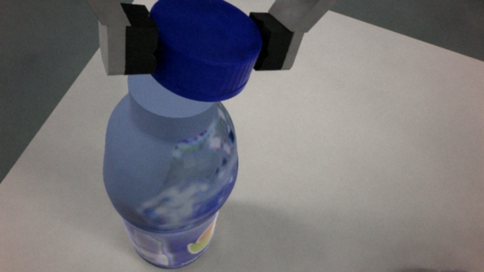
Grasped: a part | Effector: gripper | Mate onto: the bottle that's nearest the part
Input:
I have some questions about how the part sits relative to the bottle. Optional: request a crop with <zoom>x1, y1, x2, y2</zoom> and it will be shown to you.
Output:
<zoom>90, 0, 330, 240</zoom>
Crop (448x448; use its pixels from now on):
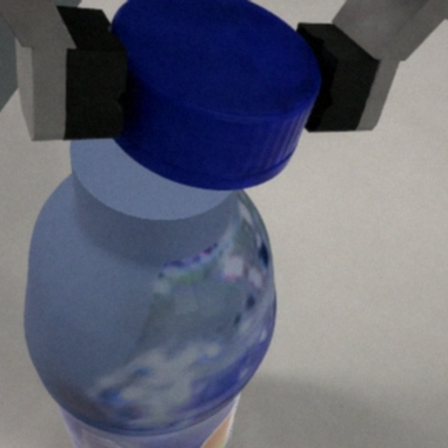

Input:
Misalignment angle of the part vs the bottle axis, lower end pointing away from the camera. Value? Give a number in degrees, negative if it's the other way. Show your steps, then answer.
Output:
Lower end at [201, 118]
10 mm back along its center line: [211, 79]
If it were straight, that would be at [205, 81]
The difference has a component of 4.1 px farther from the camera
At about 3.68 px/mm, that's 4.1 / 3.68 = 1.1 mm
Its top leans asin(1.1 / 10) = 6° that way, so its lower end points closer to the camera
So: -6

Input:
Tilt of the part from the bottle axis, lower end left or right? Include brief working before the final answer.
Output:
Lower end at [201, 118]
10 mm back along its center line: [211, 79]
If it were straight, that would be at [205, 81]
The difference has a component of 6.7 px right
At about 5.23 px/mm, that's 6.7 / 5.23 = 1.3 mm
Its top leans asin(1.3 / 10) = 7° that way, so its lower end points left
So: Left

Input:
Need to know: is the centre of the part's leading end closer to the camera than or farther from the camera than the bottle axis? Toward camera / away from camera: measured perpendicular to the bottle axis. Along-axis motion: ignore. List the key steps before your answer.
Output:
Lower end at [201, 118], bottle at [157, 152]
Gap along the axis ≈ 5.4 mm
Pushed straight on, it lands at [199, 135]
Its miss has a component of 20.8 px farther from the camera
Scale that way ≈ 3.65 px/mm
Offset = 20.8 / 3.65 = 5.7 mm
So: Farther

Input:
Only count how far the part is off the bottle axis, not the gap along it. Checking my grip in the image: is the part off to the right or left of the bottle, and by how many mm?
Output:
Right, 8.3 mm
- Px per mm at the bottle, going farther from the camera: 3.8
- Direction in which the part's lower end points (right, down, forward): [-0.30, 0.59, 0.74]
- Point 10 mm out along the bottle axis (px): [158, 118]
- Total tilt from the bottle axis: 10°
